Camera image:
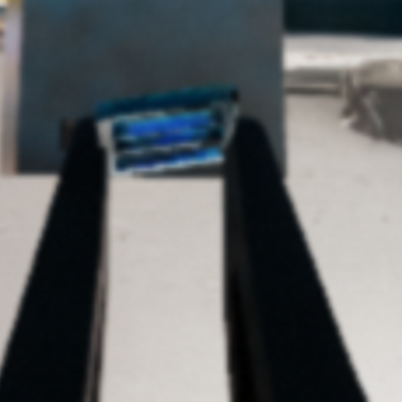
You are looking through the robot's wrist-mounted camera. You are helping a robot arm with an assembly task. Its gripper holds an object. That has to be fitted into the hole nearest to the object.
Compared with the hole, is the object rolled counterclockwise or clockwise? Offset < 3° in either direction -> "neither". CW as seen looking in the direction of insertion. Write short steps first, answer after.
Across its leading end, its midline runs from [104, 169] to [227, 153]
Matched to the hole, that would run from [103, 161] to [228, 161]
So it's rolled about 7° counterclockwise
Answer: Counterclockwise

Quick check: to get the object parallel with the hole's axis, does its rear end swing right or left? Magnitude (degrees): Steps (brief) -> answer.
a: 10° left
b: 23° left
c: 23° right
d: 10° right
Leading end at [166, 161]
30 mm back along its center line: [192, 117]
If it were straight, that would be at [245, 158]
The difference has a component of 49.7 px left
At about 9.23 px/mm, that's 49.7 / 9.23 = 5.4 mm
Its rear end leans asin(5.4 / 30) = 10° that way, so its leading end points right
Answer: d

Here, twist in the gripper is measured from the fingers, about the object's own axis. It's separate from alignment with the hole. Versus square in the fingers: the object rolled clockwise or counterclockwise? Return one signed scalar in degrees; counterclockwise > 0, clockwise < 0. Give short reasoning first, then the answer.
Across its leading end, its midline runs from [104, 169] to [227, 153]
Square in the fingers, that would run from [103, 160] to [228, 162]
So it's rolled about 8° counterclockwise
Answer: 8

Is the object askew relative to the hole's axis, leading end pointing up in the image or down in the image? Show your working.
Leading end at [166, 161]
30 mm back along its center line: [192, 117]
If it were straight, that would be at [245, 158]
The difference has a component of 40.3 px up in the image
At about 9.89 px/mm, that's 40.3 / 9.89 = 4.1 mm
Its rear end leans asin(4.1 / 30) = 8° that way, so its leading end points down in the image
Answer: Down

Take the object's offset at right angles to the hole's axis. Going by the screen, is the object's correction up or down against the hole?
The correction is up on the screen.

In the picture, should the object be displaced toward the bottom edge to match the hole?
No
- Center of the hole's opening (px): [127, 136]
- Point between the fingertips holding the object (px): [168, 135]
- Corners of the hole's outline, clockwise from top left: [65, 120], [187, 123], [187, 151], [64, 150]
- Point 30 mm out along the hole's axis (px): [181, 127]
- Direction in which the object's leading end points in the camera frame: [-0.07, 0.35, 0.94]

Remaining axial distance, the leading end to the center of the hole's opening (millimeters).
Hard to tell from nearly end-on: probably 19 to 35 mm. A side view would settle it.
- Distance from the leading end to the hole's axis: 4.2 mm
